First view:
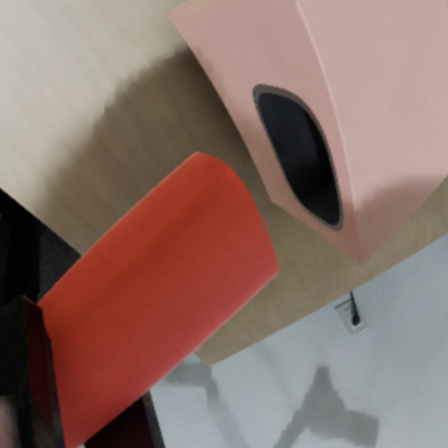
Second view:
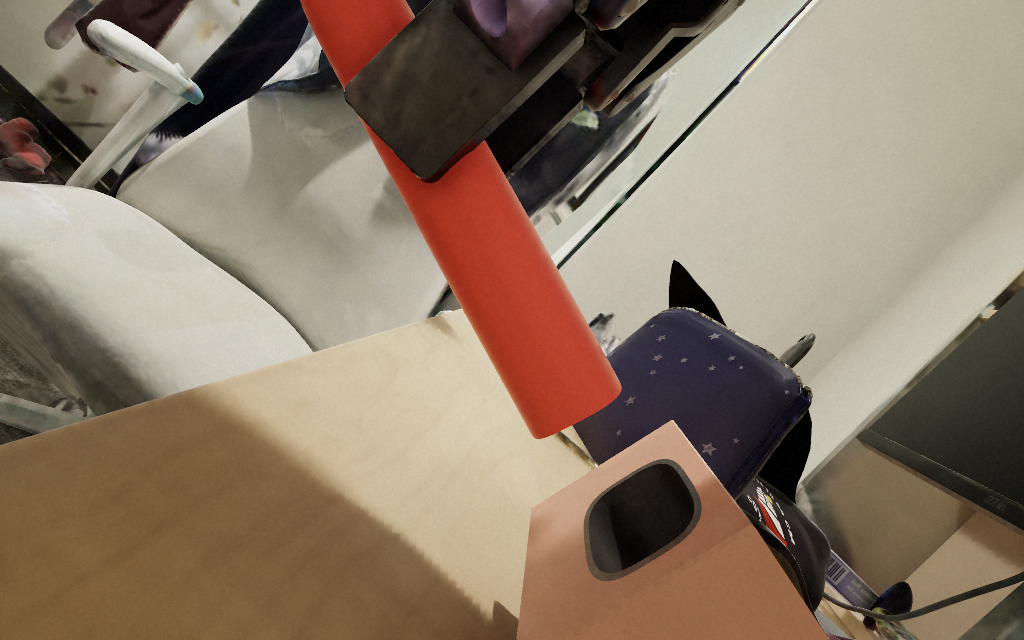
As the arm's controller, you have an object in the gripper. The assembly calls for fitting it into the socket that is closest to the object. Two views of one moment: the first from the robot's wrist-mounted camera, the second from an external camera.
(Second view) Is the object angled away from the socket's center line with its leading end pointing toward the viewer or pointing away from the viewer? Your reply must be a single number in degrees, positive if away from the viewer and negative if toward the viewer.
-1

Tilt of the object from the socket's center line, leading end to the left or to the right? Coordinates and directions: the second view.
left

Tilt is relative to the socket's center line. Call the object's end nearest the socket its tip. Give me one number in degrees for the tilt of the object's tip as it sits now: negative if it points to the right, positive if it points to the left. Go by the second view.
+5°

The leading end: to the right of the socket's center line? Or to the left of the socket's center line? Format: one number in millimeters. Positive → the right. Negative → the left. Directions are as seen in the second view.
1.9

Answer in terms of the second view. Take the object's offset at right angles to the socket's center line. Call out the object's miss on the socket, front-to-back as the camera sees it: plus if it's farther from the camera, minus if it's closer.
+1.1 mm

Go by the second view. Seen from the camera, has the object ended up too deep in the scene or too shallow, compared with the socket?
Too deep
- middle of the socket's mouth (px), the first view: (303, 163)
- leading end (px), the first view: (241, 217)
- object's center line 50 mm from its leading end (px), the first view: (94, 354)
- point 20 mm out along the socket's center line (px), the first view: (251, 206)
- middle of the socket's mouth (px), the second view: (636, 511)
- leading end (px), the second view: (576, 404)
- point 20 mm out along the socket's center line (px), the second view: (581, 429)
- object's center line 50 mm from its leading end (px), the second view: (457, 187)
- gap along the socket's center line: 24.6 mm
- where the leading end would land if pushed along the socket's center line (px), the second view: (643, 504)
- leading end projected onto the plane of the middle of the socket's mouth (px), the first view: (306, 162)

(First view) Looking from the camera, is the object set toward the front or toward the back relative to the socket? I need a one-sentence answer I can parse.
It is set toward the front.

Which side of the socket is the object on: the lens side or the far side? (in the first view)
the lens side

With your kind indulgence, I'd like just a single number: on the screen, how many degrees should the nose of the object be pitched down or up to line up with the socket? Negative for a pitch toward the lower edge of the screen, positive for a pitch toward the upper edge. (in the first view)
-2°

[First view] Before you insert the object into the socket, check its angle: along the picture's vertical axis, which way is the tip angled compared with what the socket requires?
Up
